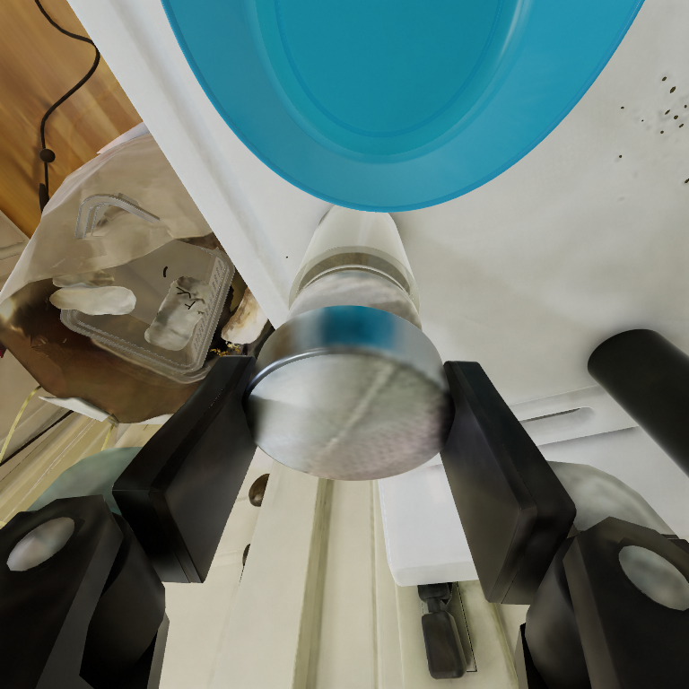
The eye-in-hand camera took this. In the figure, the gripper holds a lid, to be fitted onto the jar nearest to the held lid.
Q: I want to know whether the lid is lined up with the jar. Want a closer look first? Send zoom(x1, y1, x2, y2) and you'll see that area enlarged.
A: zoom(190, 220, 510, 540)
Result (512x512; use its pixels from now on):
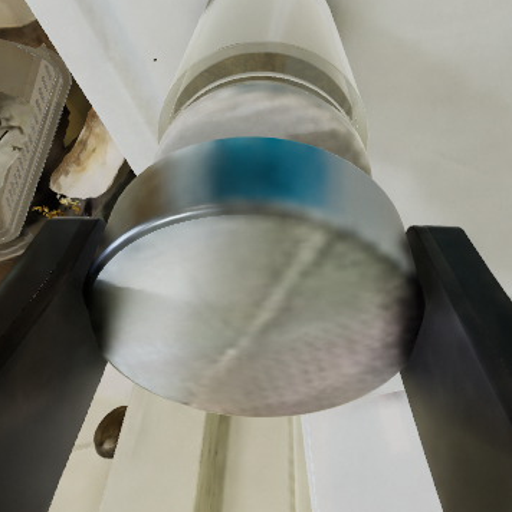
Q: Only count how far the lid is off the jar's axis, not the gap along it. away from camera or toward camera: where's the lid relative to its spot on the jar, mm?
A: away from camera, 1.8 mm
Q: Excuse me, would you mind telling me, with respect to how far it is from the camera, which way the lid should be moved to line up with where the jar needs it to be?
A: Nearer the camera
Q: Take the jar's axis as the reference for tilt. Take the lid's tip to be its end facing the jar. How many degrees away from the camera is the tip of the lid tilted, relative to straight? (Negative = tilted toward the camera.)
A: -4°
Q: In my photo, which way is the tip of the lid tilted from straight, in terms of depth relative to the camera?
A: Toward the camera
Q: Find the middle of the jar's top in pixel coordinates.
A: (259, 201)
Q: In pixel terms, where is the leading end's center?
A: (254, 258)
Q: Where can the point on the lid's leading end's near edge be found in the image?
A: (260, 133)
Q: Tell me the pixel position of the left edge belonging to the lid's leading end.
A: (109, 251)
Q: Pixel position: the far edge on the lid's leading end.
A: (251, 344)
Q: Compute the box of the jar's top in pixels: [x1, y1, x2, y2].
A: [148, 97, 374, 281]
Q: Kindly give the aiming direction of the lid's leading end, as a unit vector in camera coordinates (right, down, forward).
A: [0.05, -0.63, 0.77]
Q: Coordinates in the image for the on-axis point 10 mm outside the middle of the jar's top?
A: (258, 238)
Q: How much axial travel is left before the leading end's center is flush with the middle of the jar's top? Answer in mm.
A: 12.7 mm
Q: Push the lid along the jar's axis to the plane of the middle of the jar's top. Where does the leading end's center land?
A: (257, 209)
